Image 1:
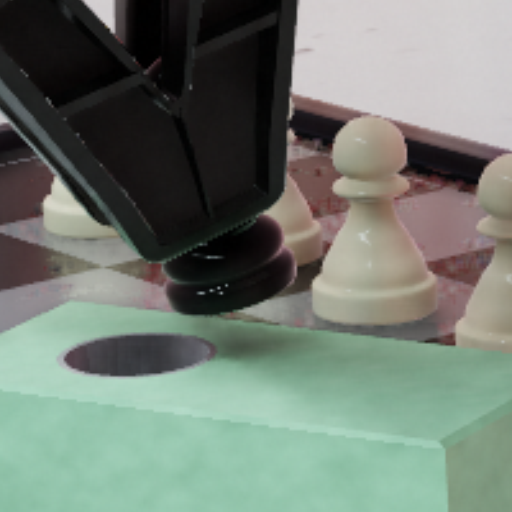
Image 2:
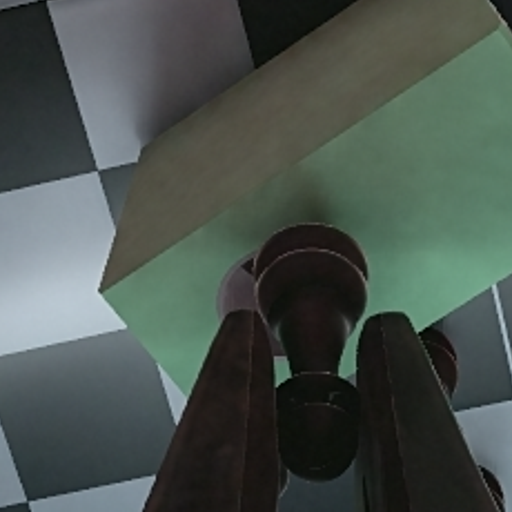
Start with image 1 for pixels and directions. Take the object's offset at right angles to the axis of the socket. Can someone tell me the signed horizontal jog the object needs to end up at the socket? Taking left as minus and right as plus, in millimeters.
-9 mm

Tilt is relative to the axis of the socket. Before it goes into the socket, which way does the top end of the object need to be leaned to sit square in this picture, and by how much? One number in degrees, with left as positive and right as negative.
-12°

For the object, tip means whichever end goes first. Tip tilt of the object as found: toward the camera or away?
As found, the tip is tilted 4° away from the camera.
